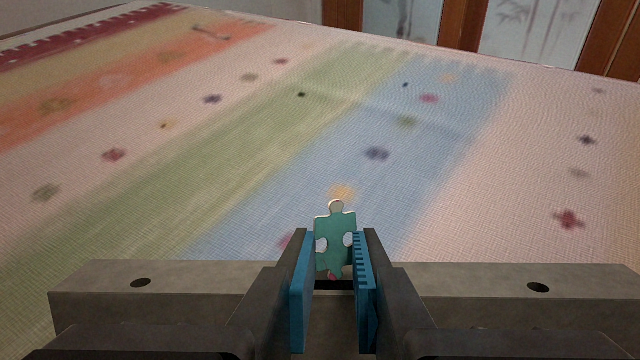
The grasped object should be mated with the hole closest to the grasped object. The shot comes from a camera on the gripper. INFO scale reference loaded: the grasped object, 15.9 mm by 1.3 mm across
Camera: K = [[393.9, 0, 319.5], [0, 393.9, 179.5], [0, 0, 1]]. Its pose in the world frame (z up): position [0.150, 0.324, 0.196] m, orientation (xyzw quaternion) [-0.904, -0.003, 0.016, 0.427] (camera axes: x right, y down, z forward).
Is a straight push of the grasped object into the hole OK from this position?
No. Turn the grasped object 25 deg clockwise, as seen from its rear end. Then slide it straight in.
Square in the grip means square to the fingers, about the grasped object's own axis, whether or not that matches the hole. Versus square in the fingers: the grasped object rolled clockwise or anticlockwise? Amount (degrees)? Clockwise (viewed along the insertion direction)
25 deg anticlockwise
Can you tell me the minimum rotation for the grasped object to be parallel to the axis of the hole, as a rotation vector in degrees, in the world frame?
[0, 0, 0]
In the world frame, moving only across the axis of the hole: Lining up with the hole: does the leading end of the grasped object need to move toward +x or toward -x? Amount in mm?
0.4 mm -x
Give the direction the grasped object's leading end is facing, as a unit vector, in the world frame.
[0.00, -0.42, -0.91]
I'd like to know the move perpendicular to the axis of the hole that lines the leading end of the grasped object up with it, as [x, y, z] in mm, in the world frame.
[-0.4, 0.1, 0.0]
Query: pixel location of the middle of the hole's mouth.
[334, 284]
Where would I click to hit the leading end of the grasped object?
[335, 279]
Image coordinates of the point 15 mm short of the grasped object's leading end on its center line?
[335, 239]
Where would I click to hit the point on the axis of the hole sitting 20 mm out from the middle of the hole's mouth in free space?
[333, 231]
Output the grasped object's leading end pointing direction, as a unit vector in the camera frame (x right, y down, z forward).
[0.01, 0.97, 0.25]
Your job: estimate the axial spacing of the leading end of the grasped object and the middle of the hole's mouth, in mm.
2.1
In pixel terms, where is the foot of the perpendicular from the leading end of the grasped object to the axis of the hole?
[334, 279]
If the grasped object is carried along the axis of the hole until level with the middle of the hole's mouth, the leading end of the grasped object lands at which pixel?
[335, 284]
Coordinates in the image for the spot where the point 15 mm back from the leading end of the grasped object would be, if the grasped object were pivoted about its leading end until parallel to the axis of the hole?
[334, 239]
